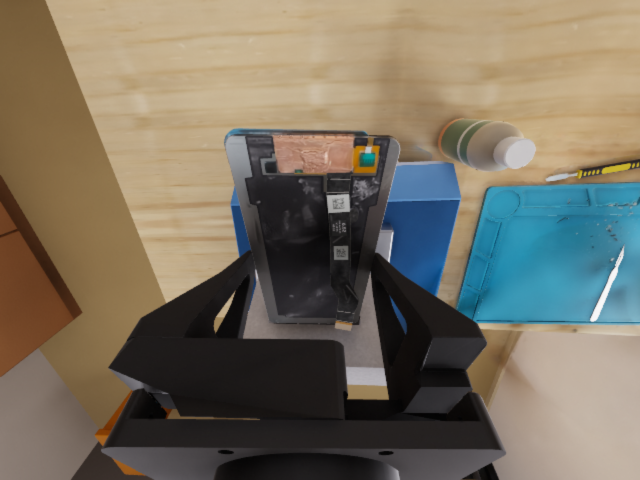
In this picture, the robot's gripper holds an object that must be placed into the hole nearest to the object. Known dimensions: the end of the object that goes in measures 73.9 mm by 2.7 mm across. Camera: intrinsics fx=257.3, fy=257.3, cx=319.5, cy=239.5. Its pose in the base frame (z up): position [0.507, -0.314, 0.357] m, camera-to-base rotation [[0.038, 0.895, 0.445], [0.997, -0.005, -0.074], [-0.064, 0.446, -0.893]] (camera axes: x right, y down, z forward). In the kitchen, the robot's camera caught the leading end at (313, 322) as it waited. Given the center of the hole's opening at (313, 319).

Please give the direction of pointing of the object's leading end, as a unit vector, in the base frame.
[0.95, -0.07, -0.31]
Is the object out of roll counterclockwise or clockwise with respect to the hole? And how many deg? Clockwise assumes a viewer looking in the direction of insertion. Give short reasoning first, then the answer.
Across its leading end, its midline runs from (272, 321) to (354, 322)
Matched to the hole, that would run from (272, 319) to (354, 324)
So it's rolled about 2° counterclockwise
Answer: 2° counterclockwise
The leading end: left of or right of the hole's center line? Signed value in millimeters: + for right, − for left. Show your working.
Leading end at (313, 322), hole at (313, 319)
Gap along the axis ≈ 4.7 mm
Pushed straight in, it lands at (313, 324)
Its miss has a component of 0.9 px left
Scale that way ≈ 1.17 px/mm
Offset = 0.9 / 1.17 = 0.8 mm
Answer: -0.8
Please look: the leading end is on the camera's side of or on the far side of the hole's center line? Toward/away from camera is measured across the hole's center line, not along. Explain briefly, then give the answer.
Leading end at (313, 322), hole at (313, 319)
Gap along the axis ≈ 4.7 mm
Pushed straight in, it lands at (313, 324)
Its miss has a component of 5.0 px towards the camera
Scale that way ≈ 1.08 px/mm
Offset = 5.0 / 1.08 = 4.6 mm
Answer: camera's side
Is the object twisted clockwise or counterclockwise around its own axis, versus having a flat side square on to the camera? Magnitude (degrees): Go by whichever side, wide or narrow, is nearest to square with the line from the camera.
1° clockwise
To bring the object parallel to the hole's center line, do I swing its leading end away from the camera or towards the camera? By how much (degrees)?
1° towards
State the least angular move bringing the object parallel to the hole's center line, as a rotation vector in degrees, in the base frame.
[1, 0, 4]
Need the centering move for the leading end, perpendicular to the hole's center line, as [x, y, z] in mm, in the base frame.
[-1.5, -0.2, -4.5]
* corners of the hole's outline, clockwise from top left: (269, 314), (360, 316), (360, 325), (267, 323)
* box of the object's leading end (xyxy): [272, 320, 354, 324]
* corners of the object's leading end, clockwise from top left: (272, 320), (354, 321), (354, 324), (272, 323)
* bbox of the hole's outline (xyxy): [267, 314, 360, 325]
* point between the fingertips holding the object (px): (313, 258)
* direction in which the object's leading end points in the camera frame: [-0.02, 0.71, 0.70]
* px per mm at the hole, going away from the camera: 1.1
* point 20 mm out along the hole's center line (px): (312, 307)
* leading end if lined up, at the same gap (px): (313, 317)
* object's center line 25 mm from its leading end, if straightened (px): (310, 306)
